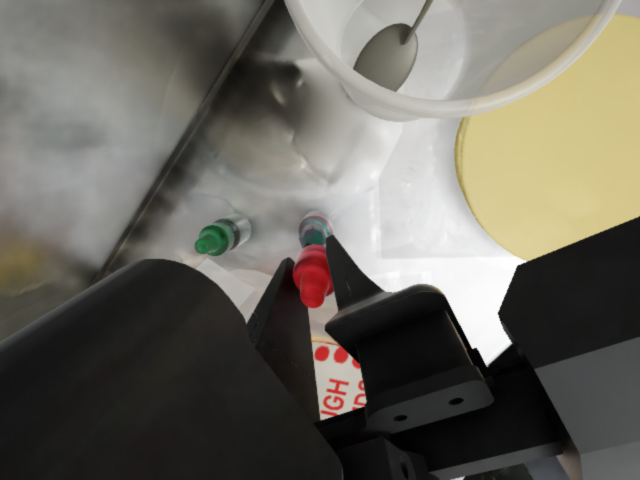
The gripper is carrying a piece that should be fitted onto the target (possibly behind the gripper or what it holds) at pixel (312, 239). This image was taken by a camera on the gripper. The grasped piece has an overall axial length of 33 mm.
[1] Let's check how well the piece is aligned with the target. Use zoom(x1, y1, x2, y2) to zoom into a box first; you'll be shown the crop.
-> zoom(250, 210, 370, 330)
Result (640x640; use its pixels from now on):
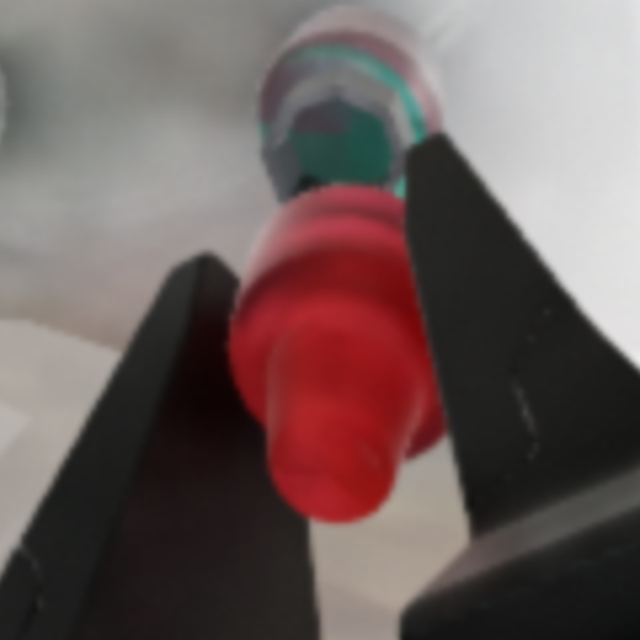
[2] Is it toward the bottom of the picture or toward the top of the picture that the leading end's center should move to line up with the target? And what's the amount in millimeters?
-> up, 5 mm
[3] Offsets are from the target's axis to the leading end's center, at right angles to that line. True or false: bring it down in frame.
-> False
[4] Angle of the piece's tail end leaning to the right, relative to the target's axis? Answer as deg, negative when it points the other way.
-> -1
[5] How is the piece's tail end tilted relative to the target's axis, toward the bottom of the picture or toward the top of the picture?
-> down
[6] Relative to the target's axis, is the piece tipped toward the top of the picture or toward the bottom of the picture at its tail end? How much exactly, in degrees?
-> down, 9 deg
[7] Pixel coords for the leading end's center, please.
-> [362, 285]
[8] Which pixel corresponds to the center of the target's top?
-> [334, 157]
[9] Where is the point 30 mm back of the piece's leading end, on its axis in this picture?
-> [321, 457]
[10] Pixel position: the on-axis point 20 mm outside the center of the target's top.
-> [313, 198]
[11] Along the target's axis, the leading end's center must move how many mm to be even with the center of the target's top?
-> Hard to tell from nearly end-on: probably 28 to 47 mm. A side view would settle it.
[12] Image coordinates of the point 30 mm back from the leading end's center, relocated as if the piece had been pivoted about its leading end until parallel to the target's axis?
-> [326, 400]
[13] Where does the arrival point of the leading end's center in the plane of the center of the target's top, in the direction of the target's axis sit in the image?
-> [388, 198]
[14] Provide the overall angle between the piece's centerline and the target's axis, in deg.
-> 9 deg
